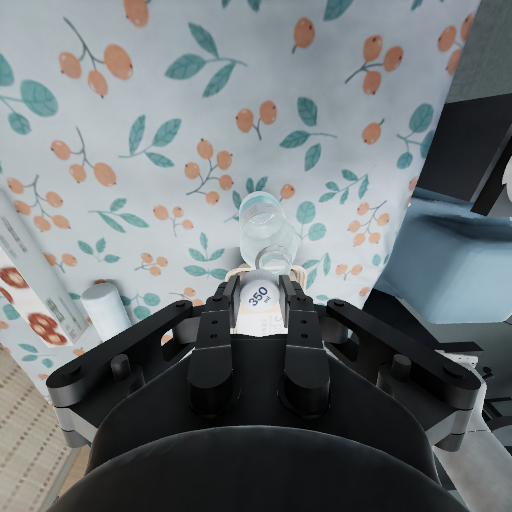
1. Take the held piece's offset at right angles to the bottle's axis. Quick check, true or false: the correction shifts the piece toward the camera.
True
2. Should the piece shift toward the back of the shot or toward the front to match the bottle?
Toward the front
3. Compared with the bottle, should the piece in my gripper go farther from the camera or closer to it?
It should go closer to the camera.
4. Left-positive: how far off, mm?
16 mm
